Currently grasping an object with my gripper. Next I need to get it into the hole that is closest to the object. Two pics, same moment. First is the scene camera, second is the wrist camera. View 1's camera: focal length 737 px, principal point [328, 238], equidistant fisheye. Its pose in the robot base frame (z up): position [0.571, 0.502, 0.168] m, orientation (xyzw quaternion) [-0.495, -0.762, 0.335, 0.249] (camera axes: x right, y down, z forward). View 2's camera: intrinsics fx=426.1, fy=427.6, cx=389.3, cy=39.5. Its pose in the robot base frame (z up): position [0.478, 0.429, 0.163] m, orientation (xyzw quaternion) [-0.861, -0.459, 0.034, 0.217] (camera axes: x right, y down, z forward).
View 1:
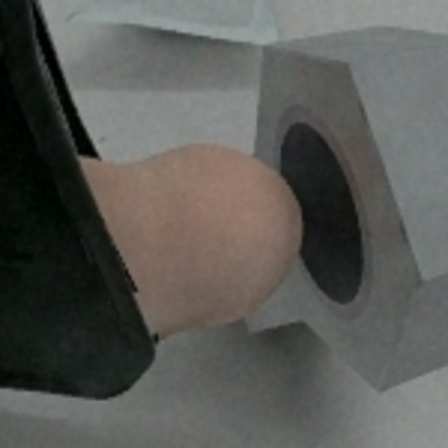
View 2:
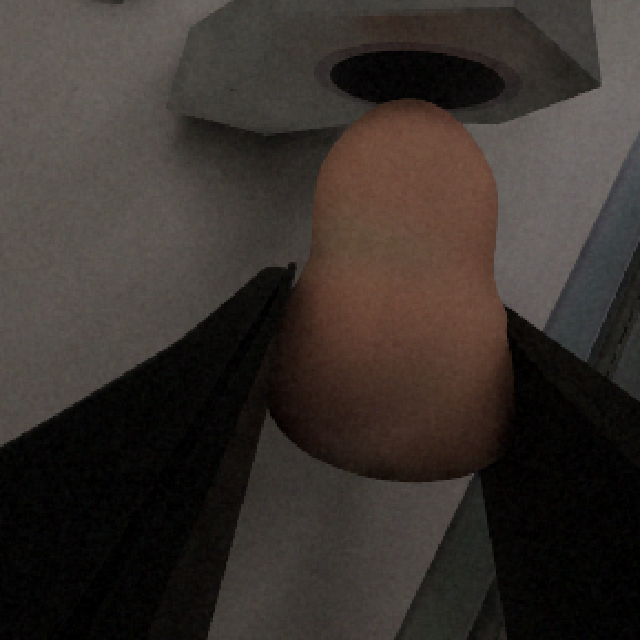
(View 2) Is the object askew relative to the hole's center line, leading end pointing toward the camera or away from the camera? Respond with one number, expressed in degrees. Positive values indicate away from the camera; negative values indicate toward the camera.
0
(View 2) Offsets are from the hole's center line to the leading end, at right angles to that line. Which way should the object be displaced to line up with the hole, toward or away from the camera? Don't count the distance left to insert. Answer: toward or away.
away
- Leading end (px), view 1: [298, 210]
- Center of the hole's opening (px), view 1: [317, 214]
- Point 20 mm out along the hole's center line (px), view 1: [222, 241]
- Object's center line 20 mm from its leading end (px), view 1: [201, 236]
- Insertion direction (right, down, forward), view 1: [0.89, -0.26, 0.37]
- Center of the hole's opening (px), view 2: [415, 85]
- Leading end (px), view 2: [412, 99]
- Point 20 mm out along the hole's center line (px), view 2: [410, 181]
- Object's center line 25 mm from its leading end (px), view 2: [403, 230]
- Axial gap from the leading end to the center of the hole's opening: 3.8 mm
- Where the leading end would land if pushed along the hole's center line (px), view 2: [414, 82]
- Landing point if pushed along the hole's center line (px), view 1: [316, 205]
